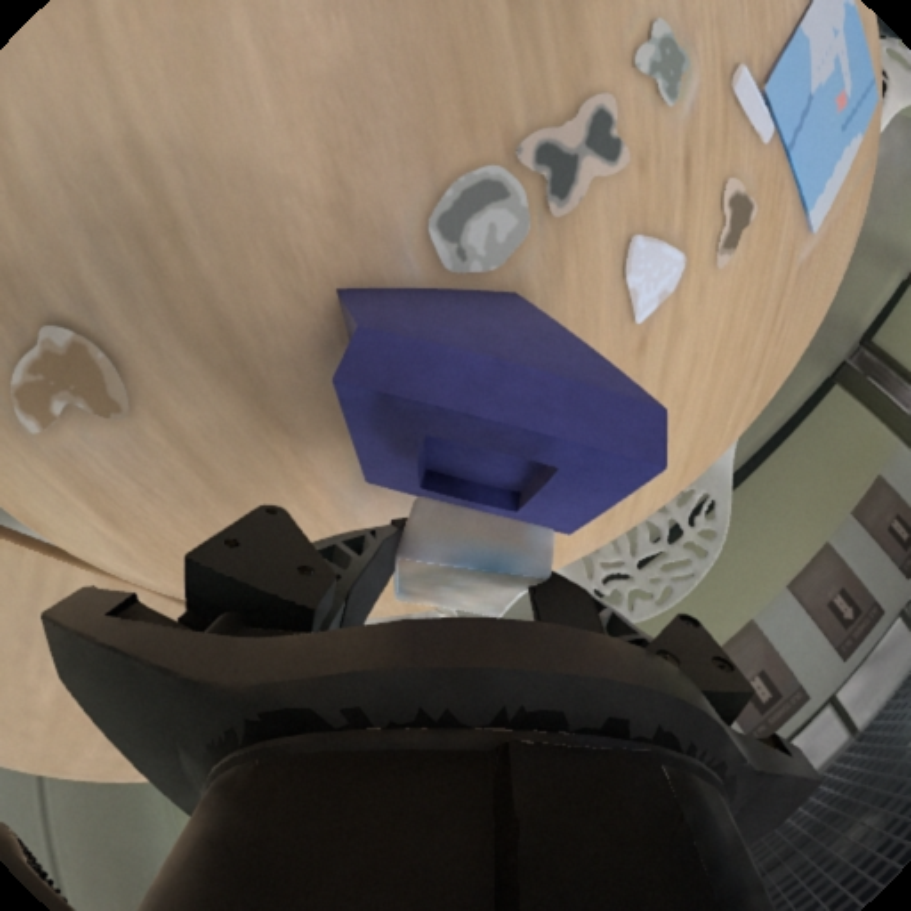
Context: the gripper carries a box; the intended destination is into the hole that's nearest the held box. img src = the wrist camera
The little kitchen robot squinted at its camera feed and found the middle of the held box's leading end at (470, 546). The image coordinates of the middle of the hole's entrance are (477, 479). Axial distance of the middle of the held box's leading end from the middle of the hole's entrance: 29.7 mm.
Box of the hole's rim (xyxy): [417, 430, 559, 514]
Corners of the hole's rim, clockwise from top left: (417, 430), (559, 468), (519, 514), (417, 487)
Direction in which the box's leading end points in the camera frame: [0.22, -0.77, 0.60]
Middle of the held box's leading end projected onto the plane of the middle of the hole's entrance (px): (486, 479)
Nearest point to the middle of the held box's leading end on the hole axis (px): (461, 545)
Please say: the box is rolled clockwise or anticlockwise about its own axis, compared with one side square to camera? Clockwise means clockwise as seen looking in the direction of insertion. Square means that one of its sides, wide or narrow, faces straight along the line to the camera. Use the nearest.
Clockwise
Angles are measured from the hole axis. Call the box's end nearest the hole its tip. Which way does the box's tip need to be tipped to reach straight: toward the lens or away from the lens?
Toward the lens, by 13°.
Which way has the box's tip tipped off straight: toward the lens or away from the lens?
Away from the lens, by 13°.
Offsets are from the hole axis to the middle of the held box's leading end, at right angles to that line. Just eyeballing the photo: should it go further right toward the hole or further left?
It should go further left.
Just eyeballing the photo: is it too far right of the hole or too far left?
It's too far right.
